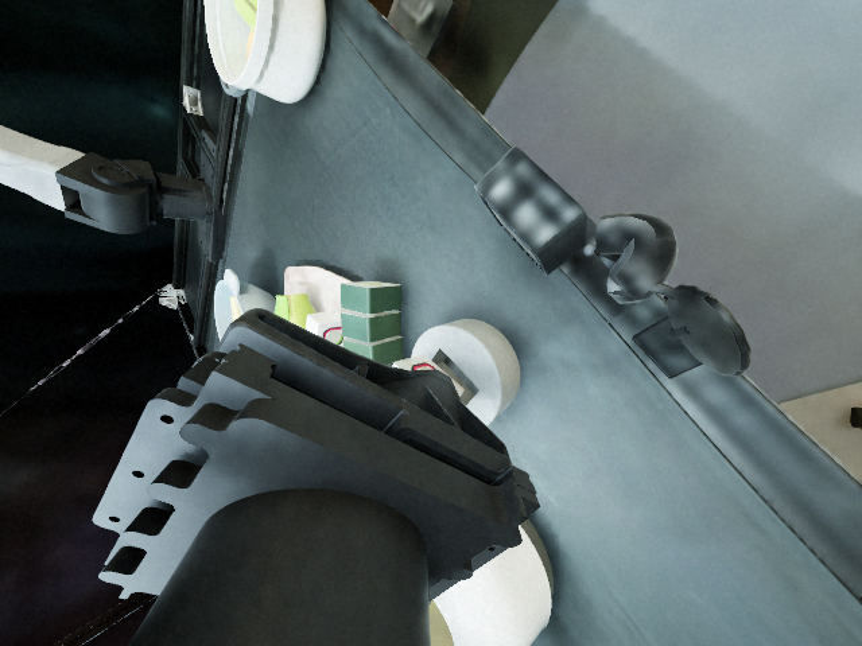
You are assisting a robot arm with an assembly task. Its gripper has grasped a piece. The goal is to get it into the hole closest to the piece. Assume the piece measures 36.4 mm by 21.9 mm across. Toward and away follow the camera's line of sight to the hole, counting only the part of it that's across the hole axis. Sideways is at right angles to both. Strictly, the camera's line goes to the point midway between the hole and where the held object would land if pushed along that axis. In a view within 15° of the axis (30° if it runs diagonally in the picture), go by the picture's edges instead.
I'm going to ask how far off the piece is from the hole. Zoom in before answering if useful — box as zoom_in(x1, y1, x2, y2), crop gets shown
zoom_in(380, 310, 520, 450)
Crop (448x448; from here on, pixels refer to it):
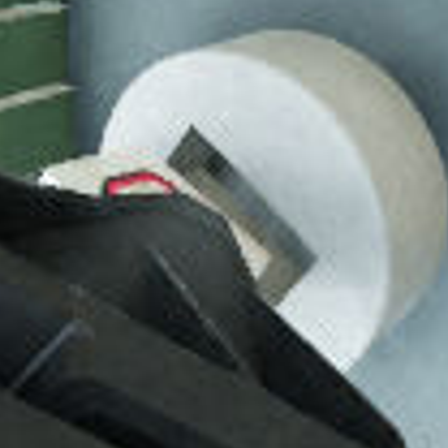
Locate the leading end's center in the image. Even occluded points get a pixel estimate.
[177, 236]
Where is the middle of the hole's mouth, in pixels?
[226, 223]
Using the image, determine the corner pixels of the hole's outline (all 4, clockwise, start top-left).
[191, 122], [320, 257], [260, 326], [144, 194]
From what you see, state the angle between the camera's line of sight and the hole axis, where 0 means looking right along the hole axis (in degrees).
40.7 deg
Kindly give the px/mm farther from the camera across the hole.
3.6
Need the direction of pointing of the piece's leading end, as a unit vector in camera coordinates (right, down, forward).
[0.43, -0.02, 0.90]
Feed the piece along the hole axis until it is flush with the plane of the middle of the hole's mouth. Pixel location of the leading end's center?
[196, 226]
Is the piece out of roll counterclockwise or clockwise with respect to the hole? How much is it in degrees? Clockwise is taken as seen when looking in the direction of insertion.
counterclockwise, 4.9 deg
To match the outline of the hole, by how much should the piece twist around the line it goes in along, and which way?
Clockwise, 4.9°.
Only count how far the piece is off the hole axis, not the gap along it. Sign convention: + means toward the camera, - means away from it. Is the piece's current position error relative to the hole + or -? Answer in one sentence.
The error is -.
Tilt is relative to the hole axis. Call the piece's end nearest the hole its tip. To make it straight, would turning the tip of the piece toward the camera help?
Yes
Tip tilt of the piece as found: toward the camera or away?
As found, the tip is tilted 15.8° away from the camera.
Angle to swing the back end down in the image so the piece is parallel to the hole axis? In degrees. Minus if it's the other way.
0.2
